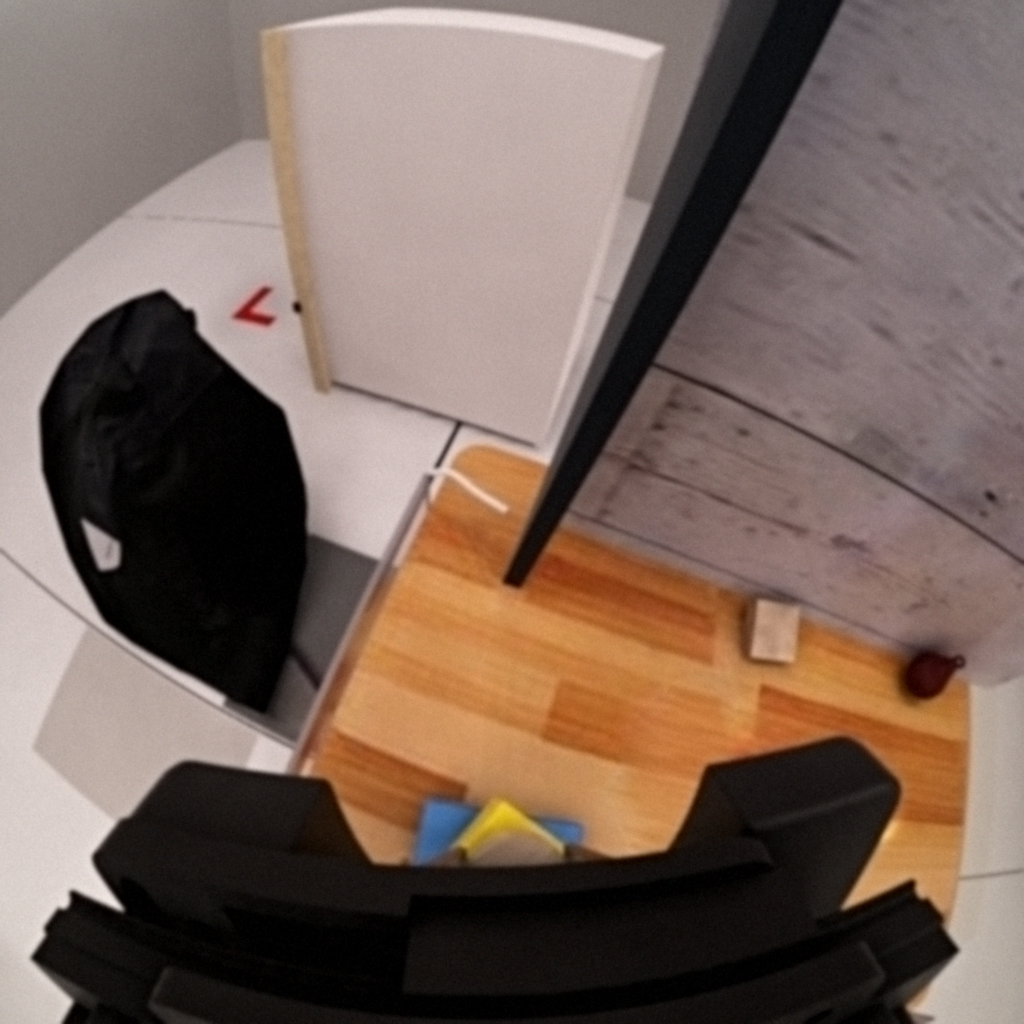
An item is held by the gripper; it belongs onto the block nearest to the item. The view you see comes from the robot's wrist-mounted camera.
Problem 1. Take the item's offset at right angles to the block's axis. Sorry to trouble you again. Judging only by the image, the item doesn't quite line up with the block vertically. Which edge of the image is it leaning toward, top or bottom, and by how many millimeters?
Bottom, 3 mm
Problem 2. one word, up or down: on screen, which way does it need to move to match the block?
up
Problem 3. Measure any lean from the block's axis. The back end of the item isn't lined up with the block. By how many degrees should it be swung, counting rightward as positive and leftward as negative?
+7°
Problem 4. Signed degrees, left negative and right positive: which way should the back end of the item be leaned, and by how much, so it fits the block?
+7°
